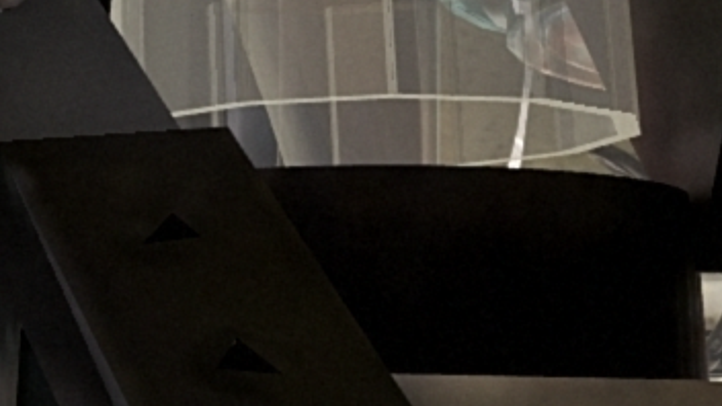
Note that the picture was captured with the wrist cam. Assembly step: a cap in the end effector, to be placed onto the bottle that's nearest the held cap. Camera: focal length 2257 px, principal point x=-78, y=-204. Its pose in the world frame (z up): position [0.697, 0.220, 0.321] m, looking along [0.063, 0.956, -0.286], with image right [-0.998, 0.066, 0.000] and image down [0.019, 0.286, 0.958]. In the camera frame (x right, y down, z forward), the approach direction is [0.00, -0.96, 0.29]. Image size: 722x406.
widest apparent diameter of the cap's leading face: 624 px
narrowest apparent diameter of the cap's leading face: 65 px
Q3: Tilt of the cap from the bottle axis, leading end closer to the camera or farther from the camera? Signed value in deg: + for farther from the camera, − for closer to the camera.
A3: -1
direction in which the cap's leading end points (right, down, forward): [0.02, -0.96, 0.27]
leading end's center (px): x=371, y=200
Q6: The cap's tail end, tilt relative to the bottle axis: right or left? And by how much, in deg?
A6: left, 1°
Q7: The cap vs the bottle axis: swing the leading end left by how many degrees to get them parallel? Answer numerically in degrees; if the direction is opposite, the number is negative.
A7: 1
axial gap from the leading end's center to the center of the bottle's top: 3.6 mm
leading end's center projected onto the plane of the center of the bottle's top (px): x=368, y=146
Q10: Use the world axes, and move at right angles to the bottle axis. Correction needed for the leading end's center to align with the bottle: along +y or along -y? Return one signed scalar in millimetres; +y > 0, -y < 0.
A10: -4.4
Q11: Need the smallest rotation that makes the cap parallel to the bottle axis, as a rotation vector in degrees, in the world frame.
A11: [1, -1, 0]
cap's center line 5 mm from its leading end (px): x=373, y=277
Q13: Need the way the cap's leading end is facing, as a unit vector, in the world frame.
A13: [-0.02, -0.01, -1.00]
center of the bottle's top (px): x=360, y=137
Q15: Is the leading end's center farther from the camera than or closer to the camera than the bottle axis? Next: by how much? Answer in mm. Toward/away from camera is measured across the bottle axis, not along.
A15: farther, 4.5 mm
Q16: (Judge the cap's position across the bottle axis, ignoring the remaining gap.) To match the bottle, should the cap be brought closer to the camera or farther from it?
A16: Closer
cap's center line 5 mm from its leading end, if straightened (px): x=375, y=277
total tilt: 1°
